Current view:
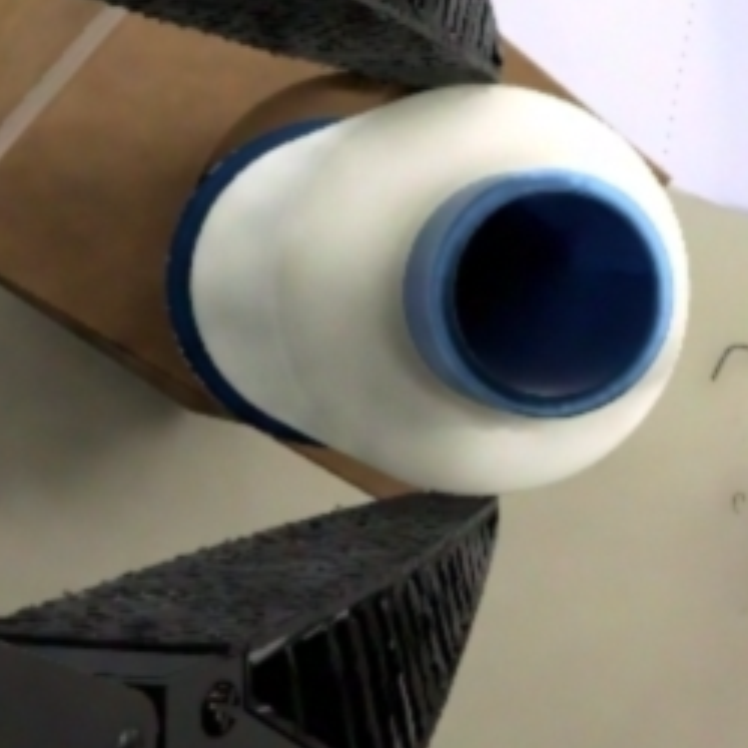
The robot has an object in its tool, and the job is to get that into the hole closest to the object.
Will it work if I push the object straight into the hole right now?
Not yet. Tilt the object's tail end 3° left and 13° down in the image, pivoting on its leading end. Shift the object 8 mm right and 3 mm up in the image. Then guide it straight in.

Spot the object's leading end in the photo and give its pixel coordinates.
(348, 283)

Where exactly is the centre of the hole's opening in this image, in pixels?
(368, 232)

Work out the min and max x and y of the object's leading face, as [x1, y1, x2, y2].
[165, 119, 510, 446]

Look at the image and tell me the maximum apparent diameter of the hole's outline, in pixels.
340

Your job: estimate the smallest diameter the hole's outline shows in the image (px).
314

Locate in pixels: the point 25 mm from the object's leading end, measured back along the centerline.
(380, 284)

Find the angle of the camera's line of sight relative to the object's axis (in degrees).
11

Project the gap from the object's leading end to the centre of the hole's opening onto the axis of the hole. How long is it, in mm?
24 mm

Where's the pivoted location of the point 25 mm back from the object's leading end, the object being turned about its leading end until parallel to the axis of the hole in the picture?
(376, 320)

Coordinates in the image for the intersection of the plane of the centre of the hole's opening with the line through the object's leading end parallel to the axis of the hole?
(324, 253)
